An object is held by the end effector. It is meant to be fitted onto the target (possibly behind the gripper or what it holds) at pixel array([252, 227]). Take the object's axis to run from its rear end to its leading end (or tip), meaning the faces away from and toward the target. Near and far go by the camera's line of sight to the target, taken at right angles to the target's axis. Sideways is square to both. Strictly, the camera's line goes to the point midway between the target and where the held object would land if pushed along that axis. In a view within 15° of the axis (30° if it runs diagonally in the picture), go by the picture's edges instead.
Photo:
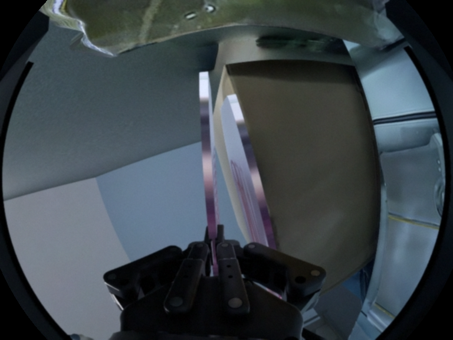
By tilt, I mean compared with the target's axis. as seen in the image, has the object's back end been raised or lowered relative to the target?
it's been raised.

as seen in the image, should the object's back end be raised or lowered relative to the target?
it should be lowered.

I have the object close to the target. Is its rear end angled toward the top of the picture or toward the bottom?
Top

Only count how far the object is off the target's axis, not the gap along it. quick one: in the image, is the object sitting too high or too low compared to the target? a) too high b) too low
a

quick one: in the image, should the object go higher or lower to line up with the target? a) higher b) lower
b
